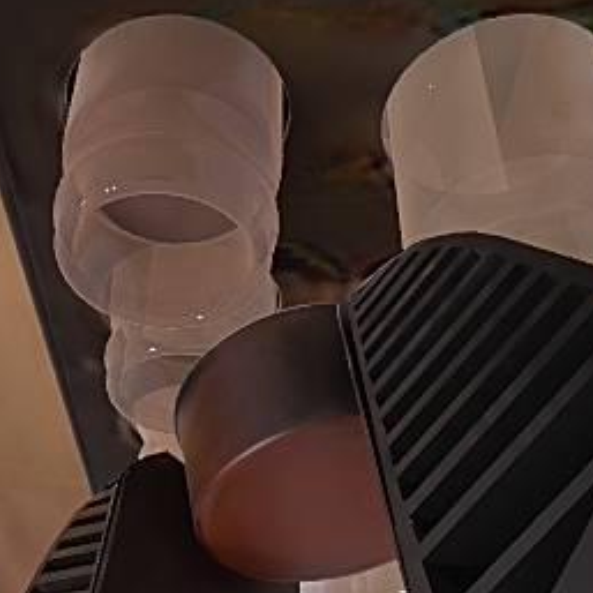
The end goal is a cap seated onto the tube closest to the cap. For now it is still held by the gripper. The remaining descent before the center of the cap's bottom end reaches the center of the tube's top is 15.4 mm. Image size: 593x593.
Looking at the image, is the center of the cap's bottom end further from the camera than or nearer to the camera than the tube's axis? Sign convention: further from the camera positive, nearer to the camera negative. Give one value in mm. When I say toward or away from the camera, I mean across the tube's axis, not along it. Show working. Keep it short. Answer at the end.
Leading end at x=307, y=402, tube at x=162, y=264
Gap along the axis ≈ 15.4 mm
Pushed straight on, it lands at x=304, y=299
Its miss has a component of 30.2 px further from the camera
Scale that way ≈ 5.49 px/mm
Offset = 30.2 / 5.49 = 5.5 mm
Final answer: 5.5

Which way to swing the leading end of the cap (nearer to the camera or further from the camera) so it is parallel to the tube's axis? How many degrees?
8° nearer

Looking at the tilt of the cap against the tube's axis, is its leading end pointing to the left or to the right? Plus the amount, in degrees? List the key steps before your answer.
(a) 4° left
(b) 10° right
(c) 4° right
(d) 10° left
Leading end at x=307, y=402
10 mm back along its center line: x=327, y=471
If it were straight, that would be at x=309, y=479
The difference has a component of 16.9 px to the right
At about 9.36 px/mm, that's 16.9 / 9.36 = 1.8 mm
Its back end leans asin(1.8 / 10) = 10° that way, so its leading end points to the left
Final answer: d
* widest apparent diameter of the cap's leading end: 274 px
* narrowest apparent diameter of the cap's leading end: 175 px
